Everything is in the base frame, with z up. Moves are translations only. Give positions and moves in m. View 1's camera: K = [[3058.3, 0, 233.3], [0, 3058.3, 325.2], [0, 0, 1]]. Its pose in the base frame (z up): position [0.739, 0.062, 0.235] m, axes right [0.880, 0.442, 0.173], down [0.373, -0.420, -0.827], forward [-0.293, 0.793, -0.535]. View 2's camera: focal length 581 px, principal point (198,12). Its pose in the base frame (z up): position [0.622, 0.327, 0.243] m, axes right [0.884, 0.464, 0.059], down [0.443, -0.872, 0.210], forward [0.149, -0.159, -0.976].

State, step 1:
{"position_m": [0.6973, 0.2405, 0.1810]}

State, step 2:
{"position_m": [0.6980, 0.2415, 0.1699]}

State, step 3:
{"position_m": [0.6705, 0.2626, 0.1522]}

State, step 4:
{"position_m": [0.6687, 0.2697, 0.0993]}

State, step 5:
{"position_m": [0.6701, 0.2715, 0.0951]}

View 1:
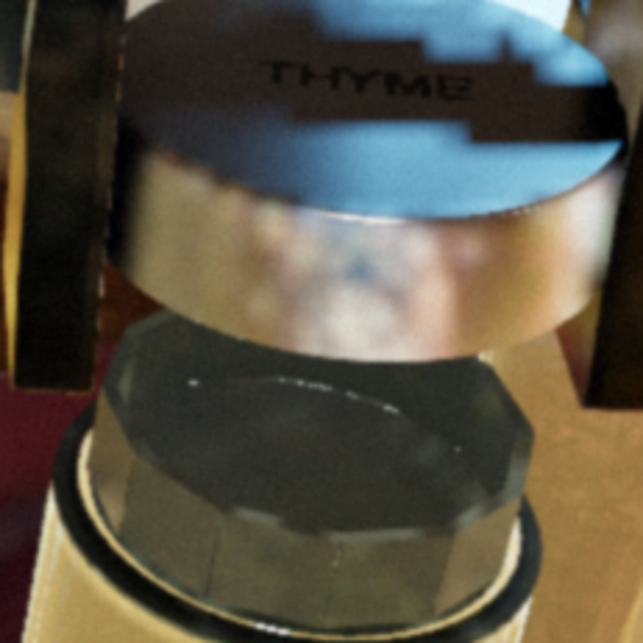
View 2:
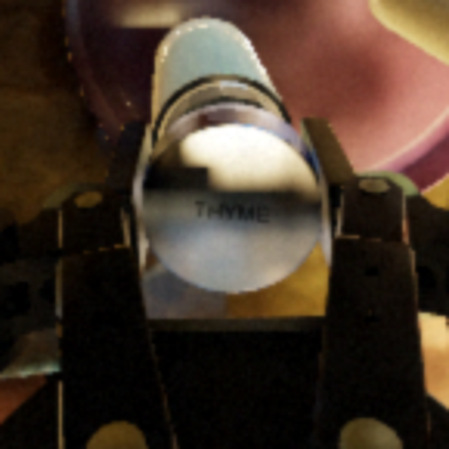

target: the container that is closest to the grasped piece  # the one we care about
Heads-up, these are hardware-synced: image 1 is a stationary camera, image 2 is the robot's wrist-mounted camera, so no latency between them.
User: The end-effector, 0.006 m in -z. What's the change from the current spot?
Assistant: [0.0000, 0.0000, -0.0060]
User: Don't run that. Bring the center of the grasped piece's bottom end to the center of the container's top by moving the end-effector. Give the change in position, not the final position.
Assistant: [0.0015, -0.0009, -0.0178]
